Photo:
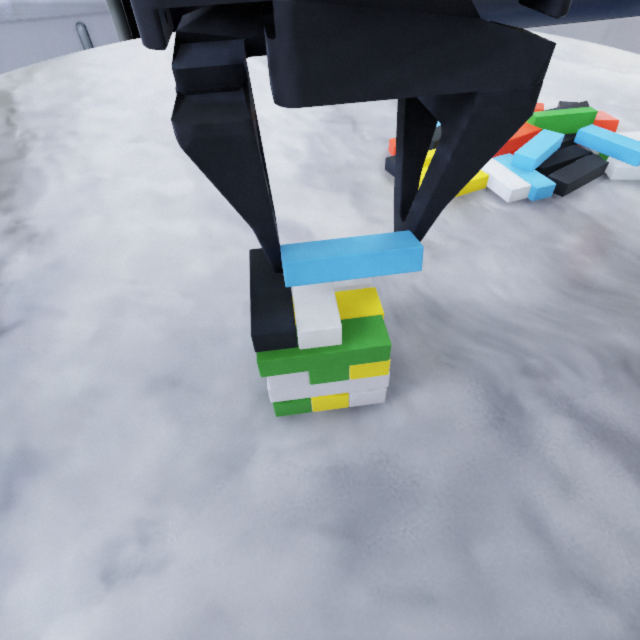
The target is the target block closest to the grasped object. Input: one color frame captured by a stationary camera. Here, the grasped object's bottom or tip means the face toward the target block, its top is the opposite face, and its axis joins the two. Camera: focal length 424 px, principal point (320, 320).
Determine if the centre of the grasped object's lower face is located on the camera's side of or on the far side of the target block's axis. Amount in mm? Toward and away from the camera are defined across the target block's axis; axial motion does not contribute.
0 mm
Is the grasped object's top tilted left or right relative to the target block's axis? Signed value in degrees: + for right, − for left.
-2
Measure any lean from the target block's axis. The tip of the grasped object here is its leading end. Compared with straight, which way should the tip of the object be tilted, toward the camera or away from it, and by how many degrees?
Away from the camera, 13°
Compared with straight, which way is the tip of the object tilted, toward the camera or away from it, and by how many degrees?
Toward the camera, 13°
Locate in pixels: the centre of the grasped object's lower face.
(350, 269)
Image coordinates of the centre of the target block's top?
(356, 302)
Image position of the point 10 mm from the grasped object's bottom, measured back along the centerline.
(350, 245)
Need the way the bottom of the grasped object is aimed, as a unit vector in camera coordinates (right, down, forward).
[0.06, 0.83, 0.55]
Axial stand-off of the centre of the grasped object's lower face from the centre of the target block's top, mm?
18 mm
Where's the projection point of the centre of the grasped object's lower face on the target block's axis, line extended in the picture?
(358, 269)
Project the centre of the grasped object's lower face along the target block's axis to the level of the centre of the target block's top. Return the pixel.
(349, 302)
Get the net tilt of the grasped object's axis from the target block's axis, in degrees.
13
